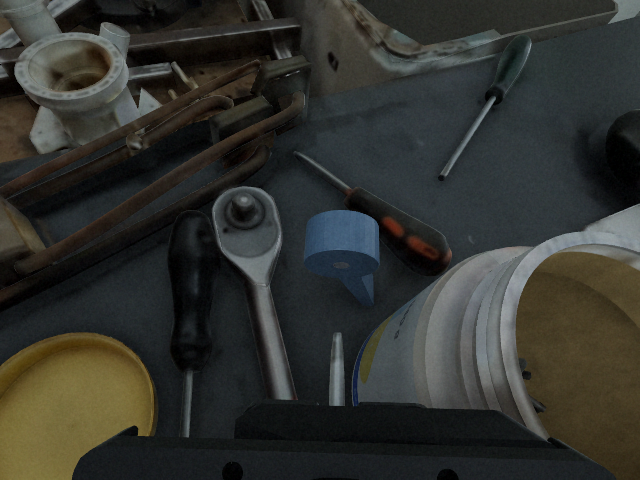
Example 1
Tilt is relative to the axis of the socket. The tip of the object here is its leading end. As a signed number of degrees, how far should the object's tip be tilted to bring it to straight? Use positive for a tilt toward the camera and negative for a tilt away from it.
-9°

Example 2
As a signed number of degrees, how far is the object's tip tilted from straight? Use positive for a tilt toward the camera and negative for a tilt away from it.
+9°

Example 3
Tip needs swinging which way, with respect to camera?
Away from the camera.

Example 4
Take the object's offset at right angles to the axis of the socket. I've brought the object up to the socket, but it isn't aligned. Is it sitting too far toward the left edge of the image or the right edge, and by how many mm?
The left edge, 0.8 mm

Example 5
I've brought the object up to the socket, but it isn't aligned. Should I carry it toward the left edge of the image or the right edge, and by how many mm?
The right edge, 0.8 mm
